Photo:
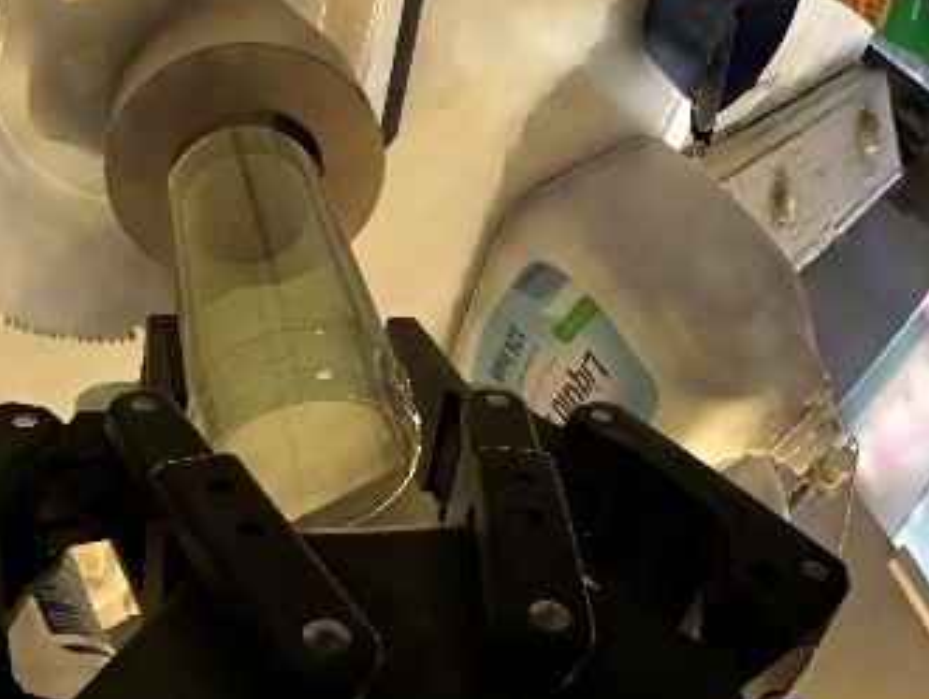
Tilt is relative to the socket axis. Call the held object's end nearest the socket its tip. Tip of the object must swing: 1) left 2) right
2
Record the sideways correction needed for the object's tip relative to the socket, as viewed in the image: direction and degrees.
Right, 4°
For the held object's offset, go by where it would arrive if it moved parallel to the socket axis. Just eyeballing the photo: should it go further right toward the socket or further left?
It should go further right.
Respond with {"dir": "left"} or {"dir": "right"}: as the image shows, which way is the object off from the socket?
{"dir": "left"}
